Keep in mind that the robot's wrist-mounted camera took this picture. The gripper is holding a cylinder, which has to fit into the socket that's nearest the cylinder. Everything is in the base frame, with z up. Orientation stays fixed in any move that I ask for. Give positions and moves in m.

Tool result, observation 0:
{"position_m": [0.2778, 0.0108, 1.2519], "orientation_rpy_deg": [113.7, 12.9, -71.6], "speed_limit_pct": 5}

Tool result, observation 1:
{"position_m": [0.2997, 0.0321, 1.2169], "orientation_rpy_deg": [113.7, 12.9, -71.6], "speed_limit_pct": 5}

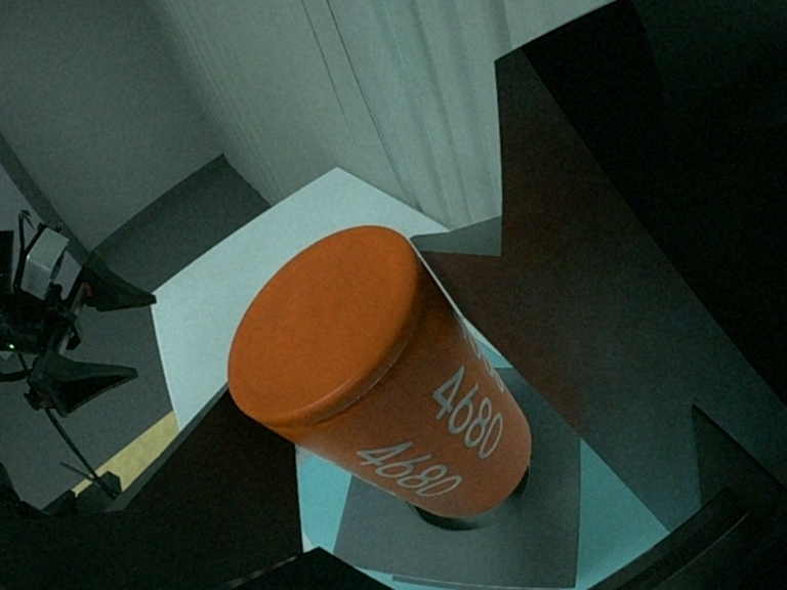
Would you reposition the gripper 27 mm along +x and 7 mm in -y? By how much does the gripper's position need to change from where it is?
[0.0270, -0.0070, 0.0000]

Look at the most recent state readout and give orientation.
[113.7, 12.9, -71.6]
